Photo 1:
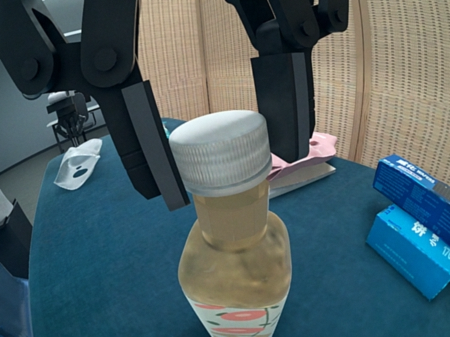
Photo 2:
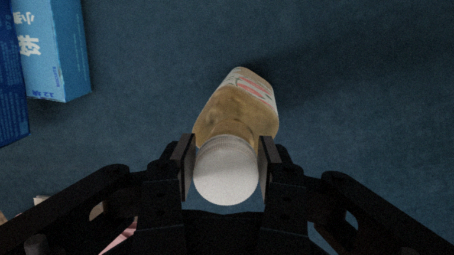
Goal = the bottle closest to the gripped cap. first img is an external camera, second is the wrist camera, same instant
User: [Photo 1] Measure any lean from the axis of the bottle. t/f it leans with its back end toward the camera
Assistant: true

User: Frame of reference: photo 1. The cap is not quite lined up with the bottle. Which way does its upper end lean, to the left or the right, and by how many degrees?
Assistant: To the left, 6°

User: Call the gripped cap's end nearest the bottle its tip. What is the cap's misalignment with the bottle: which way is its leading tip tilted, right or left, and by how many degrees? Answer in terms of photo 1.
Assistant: Right, 6 degrees

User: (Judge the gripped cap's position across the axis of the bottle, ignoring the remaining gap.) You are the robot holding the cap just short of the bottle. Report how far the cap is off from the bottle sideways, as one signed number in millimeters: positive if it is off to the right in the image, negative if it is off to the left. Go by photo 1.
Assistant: -1.1 mm

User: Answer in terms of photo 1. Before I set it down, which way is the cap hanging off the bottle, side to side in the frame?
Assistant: Left

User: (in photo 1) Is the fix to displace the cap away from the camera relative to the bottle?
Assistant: No

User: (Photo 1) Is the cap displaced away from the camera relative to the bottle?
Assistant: Yes
